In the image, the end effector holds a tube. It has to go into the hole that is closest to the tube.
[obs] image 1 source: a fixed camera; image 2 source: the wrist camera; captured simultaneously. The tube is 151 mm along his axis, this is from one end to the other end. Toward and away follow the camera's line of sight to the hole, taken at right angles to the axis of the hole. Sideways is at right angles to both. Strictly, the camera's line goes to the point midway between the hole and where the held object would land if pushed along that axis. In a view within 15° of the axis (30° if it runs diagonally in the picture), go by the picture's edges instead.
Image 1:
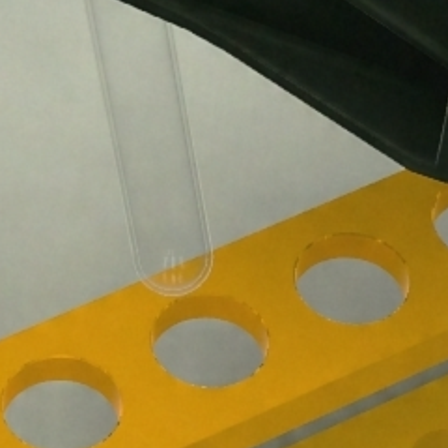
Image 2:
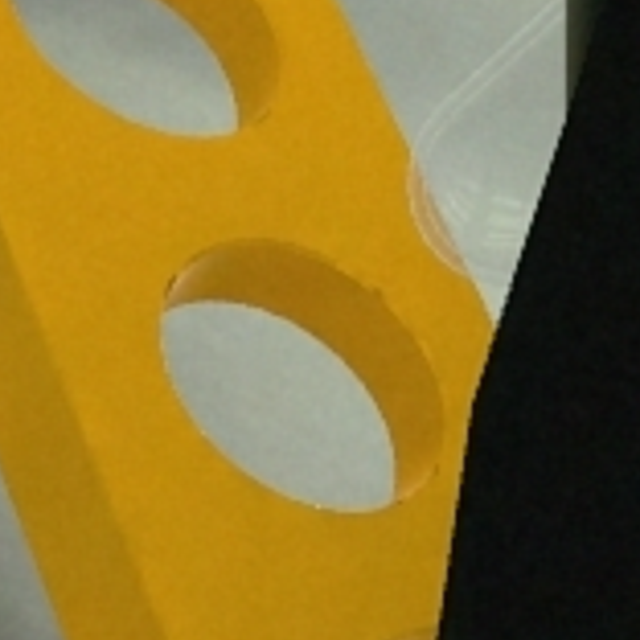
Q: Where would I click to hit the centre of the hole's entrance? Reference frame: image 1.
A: [209, 339]
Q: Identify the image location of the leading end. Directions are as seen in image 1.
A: [178, 287]
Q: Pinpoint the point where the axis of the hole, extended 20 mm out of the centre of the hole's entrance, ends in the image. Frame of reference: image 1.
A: [216, 271]
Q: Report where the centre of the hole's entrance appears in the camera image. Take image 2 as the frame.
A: [309, 371]
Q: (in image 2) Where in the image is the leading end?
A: [442, 247]
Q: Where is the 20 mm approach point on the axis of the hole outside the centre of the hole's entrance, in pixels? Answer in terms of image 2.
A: [459, 200]
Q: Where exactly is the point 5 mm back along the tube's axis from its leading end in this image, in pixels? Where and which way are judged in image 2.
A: [492, 203]
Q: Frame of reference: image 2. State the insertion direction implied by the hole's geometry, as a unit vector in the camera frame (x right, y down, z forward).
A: [-0.59, 0.61, 0.54]
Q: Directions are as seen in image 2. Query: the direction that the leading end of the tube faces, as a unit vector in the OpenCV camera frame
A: [-0.72, 0.63, 0.28]
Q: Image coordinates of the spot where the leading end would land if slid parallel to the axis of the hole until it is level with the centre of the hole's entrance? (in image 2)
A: [371, 328]
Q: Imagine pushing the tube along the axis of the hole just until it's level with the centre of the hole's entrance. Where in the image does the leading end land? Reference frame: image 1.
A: [175, 320]
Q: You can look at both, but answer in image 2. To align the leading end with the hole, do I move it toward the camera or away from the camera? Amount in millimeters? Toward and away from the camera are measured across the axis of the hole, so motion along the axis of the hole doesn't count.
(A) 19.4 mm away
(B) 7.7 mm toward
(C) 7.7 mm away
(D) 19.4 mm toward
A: B
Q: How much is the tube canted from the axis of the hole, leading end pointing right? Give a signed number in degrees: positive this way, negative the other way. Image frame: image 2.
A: -6
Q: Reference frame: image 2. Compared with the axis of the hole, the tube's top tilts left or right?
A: right
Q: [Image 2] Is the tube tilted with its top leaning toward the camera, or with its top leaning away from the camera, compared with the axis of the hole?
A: away
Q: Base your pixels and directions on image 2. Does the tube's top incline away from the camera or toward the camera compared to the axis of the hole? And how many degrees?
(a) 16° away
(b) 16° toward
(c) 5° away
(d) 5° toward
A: a
